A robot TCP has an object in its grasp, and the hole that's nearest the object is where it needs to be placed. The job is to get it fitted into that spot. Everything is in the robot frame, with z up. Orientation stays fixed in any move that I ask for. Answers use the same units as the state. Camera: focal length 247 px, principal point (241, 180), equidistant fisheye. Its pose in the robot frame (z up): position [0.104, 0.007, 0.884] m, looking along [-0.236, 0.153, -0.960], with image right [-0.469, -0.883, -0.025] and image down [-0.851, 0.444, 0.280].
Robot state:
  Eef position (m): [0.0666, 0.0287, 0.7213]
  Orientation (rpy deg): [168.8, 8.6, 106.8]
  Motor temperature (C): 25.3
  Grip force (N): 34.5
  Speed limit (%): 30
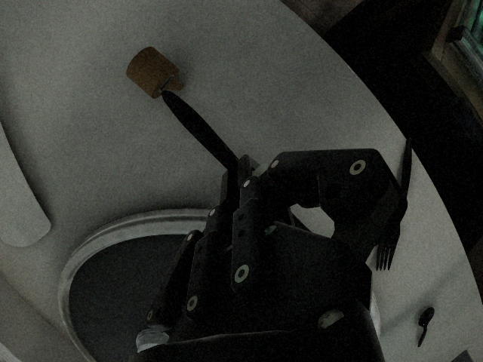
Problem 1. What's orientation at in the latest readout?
[168.8, 8.6, 106.8]
